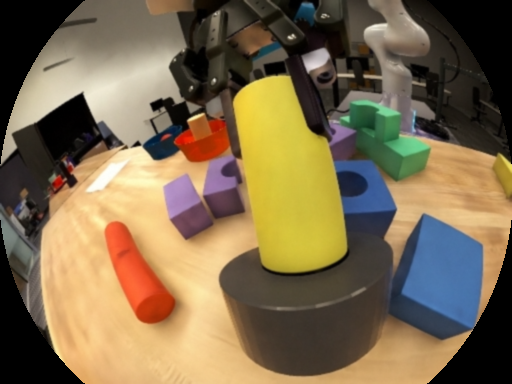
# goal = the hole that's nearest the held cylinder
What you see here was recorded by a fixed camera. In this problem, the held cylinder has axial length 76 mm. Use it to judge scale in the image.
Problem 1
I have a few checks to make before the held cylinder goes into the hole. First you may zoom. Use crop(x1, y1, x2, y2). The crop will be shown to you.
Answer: crop(180, 40, 470, 330)
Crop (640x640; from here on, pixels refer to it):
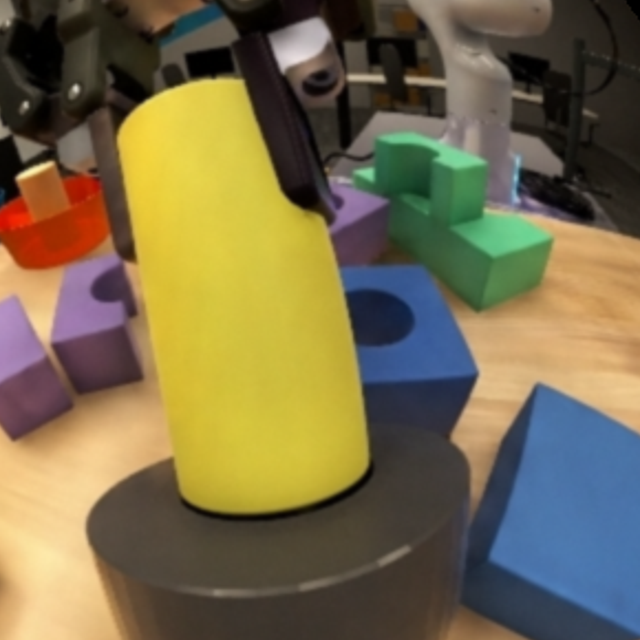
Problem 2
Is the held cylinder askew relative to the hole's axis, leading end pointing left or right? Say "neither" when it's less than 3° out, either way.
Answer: neither
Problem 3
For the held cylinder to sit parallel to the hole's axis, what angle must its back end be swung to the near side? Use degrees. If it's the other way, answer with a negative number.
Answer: 0.8
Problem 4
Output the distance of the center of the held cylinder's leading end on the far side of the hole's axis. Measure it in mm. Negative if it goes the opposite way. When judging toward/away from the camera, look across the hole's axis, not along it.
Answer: -0.1
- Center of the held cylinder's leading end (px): [274, 475]
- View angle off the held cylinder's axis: 70.2°
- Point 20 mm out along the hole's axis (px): [260, 380]
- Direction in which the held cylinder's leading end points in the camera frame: [0.19, 0.98, -0.06]
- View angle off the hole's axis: 69.3°
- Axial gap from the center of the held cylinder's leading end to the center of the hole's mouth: 0.3 mm
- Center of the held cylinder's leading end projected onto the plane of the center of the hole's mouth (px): [274, 476]
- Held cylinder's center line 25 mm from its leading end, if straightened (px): [254, 353]
